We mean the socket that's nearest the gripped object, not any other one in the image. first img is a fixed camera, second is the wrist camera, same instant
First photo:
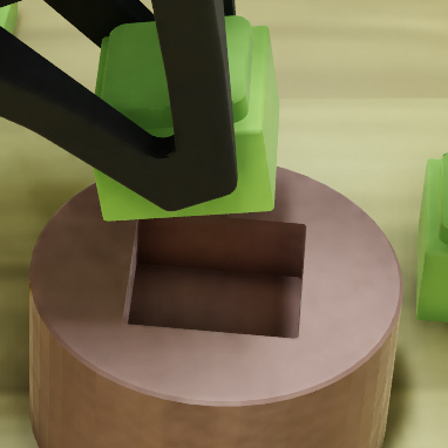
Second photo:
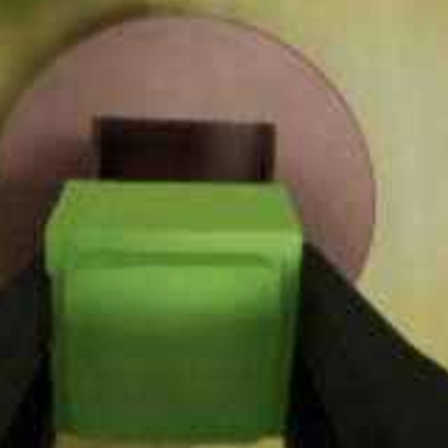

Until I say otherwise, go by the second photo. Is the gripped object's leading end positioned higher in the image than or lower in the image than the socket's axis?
Lower

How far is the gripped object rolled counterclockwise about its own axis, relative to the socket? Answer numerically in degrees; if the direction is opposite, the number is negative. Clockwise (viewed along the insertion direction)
+1

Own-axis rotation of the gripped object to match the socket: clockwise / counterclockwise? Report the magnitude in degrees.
1 degree clockwise

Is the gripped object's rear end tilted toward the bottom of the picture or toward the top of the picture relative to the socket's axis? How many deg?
10 degrees down

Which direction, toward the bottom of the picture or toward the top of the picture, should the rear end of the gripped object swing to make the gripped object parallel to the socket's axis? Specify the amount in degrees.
10 degrees up
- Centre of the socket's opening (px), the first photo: (216, 272)
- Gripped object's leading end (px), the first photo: (193, 161)
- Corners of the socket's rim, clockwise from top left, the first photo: (138, 209), (306, 224), (298, 338), (121, 323)
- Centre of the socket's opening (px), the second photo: (180, 211)
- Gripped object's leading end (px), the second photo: (174, 280)
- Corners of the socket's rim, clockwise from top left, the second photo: (91, 116), (276, 123), (267, 300), (86, 293)
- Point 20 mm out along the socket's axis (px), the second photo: (177, 234)
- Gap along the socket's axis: 27.2 mm
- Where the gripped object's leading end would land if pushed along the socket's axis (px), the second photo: (178, 241)
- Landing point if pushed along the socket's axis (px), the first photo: (187, 269)
